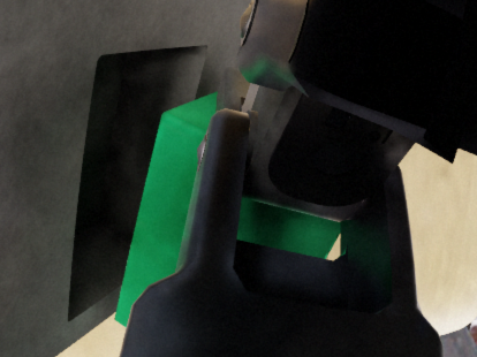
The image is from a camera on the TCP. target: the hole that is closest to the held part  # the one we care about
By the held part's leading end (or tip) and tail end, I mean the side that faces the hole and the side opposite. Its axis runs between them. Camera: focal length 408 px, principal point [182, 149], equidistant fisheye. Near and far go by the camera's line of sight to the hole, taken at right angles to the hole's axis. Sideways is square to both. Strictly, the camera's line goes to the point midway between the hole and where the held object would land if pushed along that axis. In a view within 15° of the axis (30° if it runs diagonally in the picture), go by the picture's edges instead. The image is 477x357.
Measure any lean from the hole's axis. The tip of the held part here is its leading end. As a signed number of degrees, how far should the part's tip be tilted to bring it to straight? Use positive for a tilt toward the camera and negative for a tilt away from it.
-4°
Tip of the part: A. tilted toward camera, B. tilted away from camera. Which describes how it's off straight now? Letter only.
A
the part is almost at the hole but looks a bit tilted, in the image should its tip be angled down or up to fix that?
its tip should be angled up.
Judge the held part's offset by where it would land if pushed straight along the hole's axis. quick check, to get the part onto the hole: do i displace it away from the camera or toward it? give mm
toward the camera, 13.7 mm
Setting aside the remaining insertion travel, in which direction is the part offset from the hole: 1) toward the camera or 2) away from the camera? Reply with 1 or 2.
2
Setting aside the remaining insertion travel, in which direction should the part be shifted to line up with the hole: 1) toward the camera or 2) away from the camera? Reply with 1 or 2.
1
